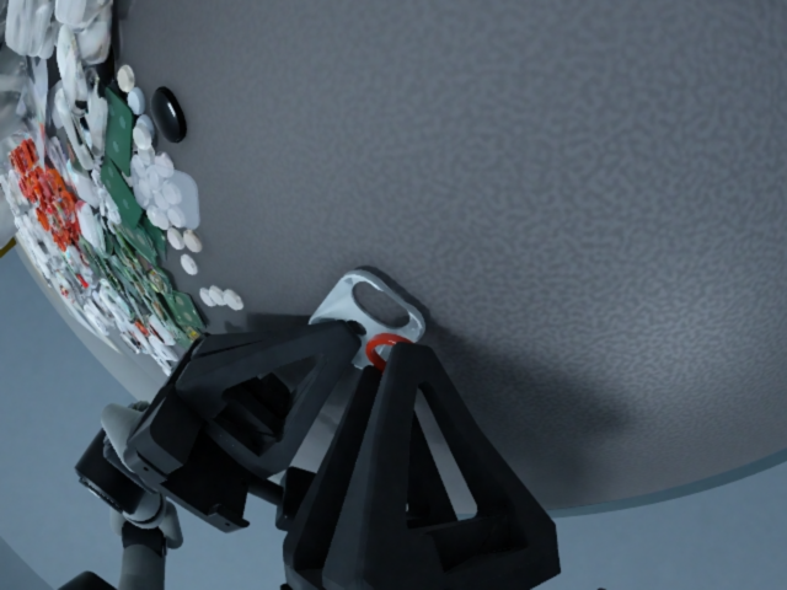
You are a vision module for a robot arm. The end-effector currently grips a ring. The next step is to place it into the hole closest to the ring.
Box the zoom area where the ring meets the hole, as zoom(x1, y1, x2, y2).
zoom(230, 150, 620, 540)
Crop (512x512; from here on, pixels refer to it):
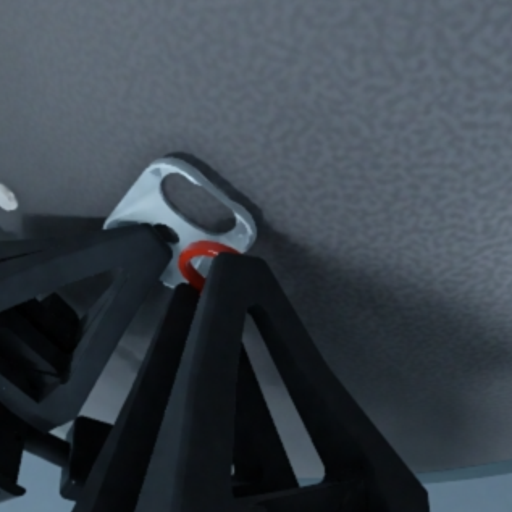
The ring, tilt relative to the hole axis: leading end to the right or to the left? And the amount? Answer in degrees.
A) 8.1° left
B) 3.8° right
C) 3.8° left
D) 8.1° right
C
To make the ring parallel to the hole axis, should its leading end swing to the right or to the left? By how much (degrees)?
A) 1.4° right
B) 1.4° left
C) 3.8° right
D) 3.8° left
C
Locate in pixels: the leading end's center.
(228, 272)
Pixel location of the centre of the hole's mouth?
(170, 234)
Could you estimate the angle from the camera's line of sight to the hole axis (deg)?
55.2°
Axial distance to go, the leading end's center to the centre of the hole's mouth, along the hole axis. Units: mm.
6.1 mm
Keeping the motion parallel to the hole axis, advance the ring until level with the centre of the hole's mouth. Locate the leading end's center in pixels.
(236, 256)
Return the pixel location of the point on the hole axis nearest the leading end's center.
(161, 249)
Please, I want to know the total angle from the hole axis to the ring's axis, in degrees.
3.8°
